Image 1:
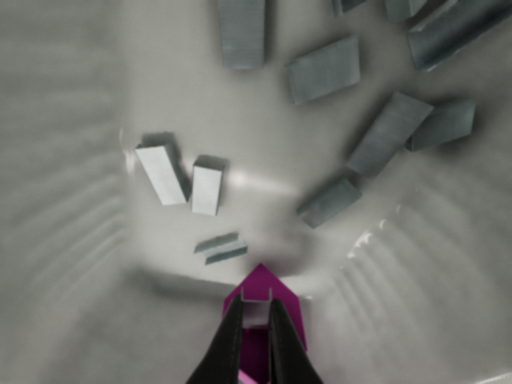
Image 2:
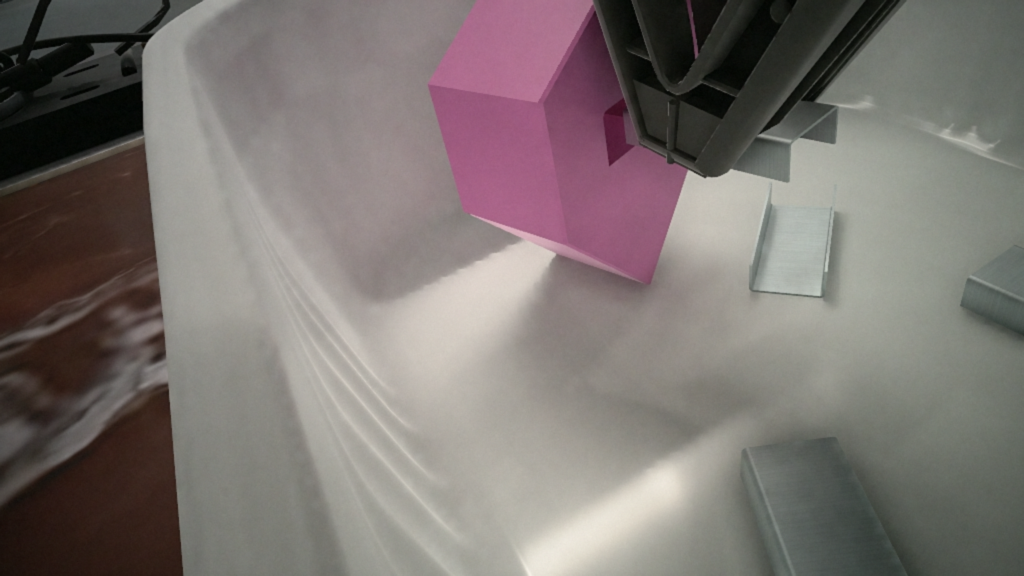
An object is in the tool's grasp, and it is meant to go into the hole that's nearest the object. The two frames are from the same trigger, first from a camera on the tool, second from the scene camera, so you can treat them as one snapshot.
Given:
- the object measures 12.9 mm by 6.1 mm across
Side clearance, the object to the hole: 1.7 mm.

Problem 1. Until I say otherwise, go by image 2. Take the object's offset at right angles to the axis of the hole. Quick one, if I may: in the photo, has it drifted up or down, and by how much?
Up, 1.7 mm
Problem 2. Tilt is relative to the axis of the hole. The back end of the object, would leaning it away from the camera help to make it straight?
Yes
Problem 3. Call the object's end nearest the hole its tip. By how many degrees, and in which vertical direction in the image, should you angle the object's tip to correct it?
2° down
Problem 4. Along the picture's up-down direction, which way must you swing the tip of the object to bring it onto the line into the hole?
Downward
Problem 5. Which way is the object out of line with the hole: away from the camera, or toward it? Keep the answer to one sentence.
It is out of line away from the camera.
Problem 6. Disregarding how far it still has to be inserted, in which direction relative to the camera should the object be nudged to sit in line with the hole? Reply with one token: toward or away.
toward
